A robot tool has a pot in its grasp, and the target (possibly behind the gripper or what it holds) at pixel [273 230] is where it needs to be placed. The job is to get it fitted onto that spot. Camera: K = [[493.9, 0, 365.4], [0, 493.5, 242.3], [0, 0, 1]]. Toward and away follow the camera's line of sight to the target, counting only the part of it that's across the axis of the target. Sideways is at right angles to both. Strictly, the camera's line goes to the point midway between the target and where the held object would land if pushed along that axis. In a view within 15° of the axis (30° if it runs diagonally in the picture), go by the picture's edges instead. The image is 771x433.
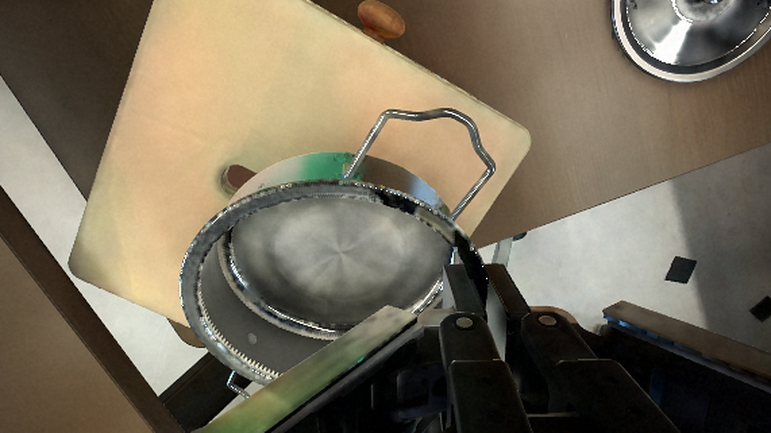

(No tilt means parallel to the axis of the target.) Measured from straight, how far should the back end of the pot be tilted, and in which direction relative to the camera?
14°, toward the camera

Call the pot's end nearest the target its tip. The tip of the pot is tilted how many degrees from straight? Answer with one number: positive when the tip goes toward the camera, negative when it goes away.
+14°

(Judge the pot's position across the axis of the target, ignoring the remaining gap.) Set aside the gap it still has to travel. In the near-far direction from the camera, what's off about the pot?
It's too near the camera.

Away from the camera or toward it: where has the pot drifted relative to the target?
Toward it
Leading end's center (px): (339, 251)
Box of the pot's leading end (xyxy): [225, 150, 453, 327]
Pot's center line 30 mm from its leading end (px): (335, 310)
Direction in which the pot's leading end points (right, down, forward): [0.00, -0.63, 0.78]
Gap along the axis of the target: 25.1 mm
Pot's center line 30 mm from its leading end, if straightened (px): (332, 290)
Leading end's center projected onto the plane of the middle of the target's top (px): (344, 226)
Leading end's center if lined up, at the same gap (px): (260, 255)
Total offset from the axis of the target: 30.1 mm
